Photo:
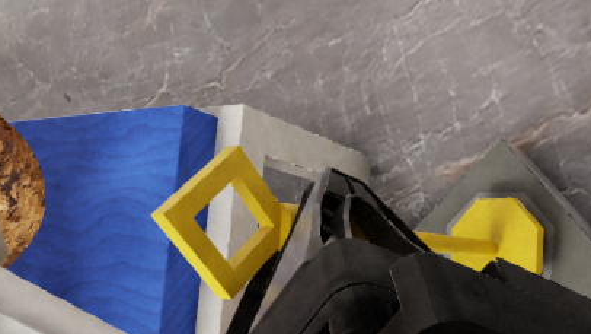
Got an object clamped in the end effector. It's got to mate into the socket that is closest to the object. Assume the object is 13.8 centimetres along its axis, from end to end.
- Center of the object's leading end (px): [498, 249]
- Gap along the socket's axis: 5 mm
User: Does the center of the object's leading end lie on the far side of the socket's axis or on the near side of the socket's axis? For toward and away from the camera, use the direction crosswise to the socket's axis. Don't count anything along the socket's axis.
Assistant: Near side
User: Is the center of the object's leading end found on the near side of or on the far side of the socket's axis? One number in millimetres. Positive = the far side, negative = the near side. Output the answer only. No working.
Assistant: -3
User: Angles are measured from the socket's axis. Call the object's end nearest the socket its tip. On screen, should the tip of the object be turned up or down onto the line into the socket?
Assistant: down
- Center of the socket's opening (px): [496, 249]
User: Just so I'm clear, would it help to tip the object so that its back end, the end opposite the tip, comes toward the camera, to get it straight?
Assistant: Yes
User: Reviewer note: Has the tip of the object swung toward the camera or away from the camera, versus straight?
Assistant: The tip has swung 7.0° toward the camera.
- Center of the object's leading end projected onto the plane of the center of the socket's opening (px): [503, 251]
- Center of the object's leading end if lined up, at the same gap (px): [491, 248]
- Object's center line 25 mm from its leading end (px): [461, 246]
